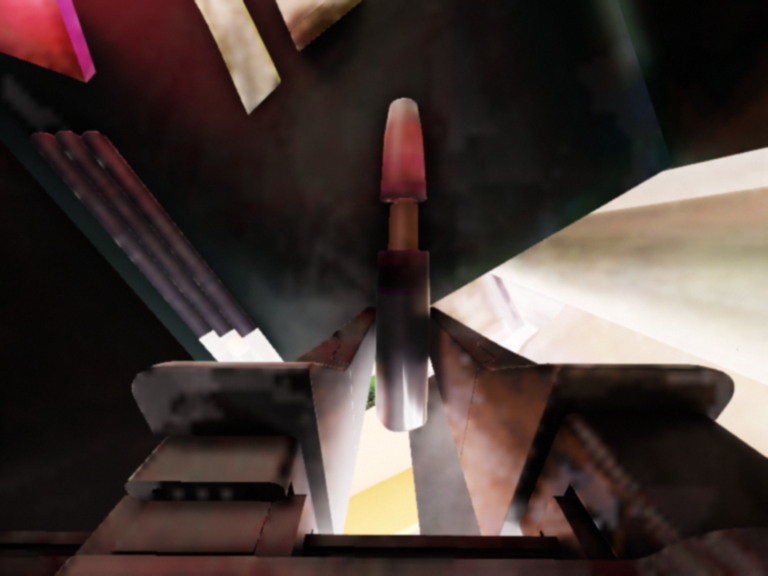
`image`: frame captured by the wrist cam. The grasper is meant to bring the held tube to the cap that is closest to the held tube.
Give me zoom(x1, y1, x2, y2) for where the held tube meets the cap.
zoom(340, 190, 460, 310)
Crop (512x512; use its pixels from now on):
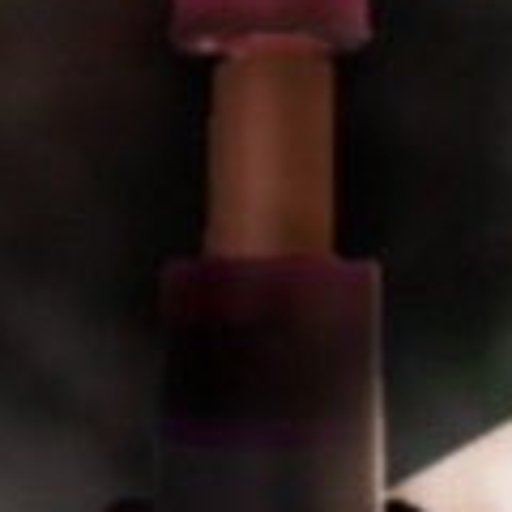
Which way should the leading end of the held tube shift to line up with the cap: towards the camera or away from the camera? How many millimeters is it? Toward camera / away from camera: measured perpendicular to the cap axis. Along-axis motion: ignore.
Hard to tell from this view: probably between 2.0 mm towards and 11.0 mm away. A closer look or another angle would help.
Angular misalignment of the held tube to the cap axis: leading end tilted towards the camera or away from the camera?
away
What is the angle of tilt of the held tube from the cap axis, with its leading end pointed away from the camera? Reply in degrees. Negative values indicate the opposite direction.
+8.1
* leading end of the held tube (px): (272, 63)
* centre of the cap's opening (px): (270, 46)
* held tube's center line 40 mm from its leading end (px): (267, 472)
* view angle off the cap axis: 82.7°
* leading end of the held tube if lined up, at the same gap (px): (269, 65)
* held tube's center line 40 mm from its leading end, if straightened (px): (269, 461)
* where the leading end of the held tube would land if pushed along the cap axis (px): (272, 44)
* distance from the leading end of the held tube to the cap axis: 1.7 mm
